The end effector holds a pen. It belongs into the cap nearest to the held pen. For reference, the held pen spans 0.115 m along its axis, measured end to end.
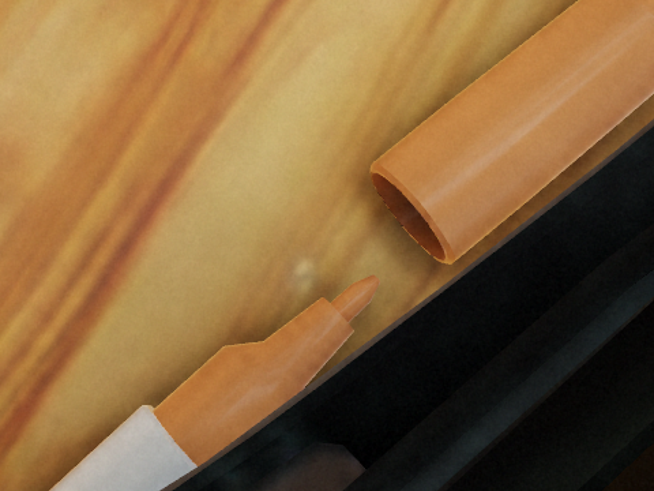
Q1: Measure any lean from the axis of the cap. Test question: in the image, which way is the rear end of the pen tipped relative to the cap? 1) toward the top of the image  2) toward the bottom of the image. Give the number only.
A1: 2

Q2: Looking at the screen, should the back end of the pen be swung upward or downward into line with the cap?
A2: upward

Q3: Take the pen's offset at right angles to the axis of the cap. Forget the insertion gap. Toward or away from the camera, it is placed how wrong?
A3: Too much toward the camera
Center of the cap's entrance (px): (408, 216)
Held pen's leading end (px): (376, 278)
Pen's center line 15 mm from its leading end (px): (260, 385)
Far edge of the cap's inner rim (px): (400, 223)
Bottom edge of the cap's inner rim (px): (444, 260)
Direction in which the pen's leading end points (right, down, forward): [0.74, -0.67, 0.07]
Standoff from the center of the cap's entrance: 6.5 mm
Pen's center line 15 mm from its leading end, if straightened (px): (254, 378)
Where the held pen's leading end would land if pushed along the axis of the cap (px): (429, 235)
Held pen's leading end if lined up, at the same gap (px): (356, 258)
